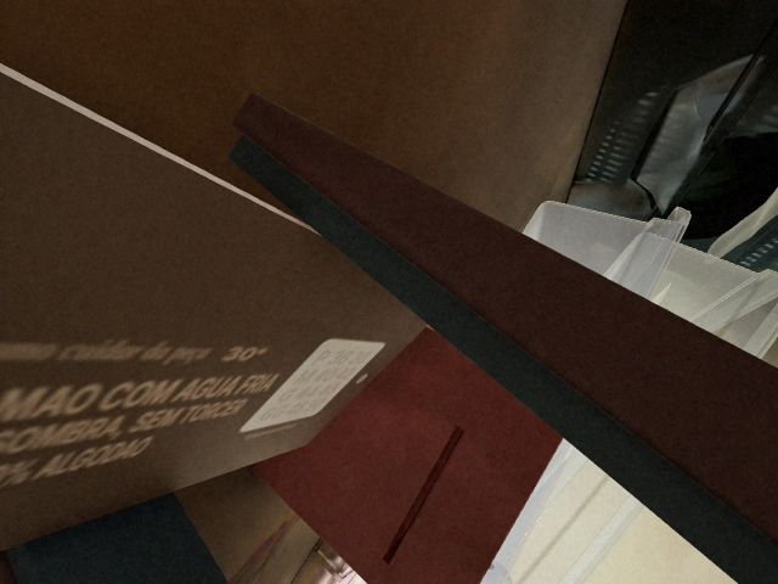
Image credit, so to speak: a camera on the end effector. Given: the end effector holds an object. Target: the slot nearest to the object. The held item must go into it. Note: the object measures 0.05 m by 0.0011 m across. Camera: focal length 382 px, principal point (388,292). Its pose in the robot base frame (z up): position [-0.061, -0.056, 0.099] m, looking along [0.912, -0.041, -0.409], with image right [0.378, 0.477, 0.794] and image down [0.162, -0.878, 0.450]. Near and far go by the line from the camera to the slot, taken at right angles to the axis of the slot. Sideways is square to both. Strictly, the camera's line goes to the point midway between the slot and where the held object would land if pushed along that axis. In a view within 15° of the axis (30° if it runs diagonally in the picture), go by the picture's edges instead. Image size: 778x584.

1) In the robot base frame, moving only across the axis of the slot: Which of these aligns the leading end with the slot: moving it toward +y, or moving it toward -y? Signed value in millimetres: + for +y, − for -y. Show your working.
Move toward the bottom of the picture ≈ 33.1 mm, along [0.00, -0.47, 0.88]
Move further from the camera ≈ 23.6 mm, along [0.00, -0.88, -0.47]
y: 33.1 × -0.47 + 23.6 × -0.88 = -36.3 mm
Answer: -36.3
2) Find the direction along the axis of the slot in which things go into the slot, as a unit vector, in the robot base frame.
[1.00, 0.00, 0.00]
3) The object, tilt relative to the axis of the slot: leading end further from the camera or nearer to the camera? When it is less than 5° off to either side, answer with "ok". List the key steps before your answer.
Leading end at (373,375)
50 mm back along its center line: (185,394)
If it were straight, that would be at (193,391)
The difference has a component of 9.2 px further from the camera
At about 7.28 px/mm, that's 9.2 / 7.28 = 1.3 mm
Its back end leans asin(1.3 / 50) = 1° that way, so its leading end points nearer to the camera
Answer: ok
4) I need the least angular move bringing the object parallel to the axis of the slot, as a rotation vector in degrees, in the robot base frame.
[0, 1, -1]
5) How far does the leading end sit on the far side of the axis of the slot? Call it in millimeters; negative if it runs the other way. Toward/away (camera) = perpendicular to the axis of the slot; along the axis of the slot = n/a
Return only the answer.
-23.6
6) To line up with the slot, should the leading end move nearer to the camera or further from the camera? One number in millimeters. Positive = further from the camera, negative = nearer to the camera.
23.6
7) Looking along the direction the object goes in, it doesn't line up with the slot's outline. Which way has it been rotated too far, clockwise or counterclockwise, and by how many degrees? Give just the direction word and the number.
clockwise 17
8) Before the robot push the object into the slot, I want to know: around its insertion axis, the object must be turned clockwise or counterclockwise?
Counterclockwise
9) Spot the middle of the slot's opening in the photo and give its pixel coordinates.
(422,495)
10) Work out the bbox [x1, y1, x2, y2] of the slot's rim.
[382, 425, 464, 565]
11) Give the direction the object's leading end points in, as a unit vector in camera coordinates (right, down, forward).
[0.40, 0.15, 0.90]
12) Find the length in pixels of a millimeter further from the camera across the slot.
2.8
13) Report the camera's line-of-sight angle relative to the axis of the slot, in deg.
25
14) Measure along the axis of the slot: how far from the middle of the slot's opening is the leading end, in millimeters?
46.8 mm
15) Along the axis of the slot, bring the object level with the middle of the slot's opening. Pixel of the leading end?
(429,370)
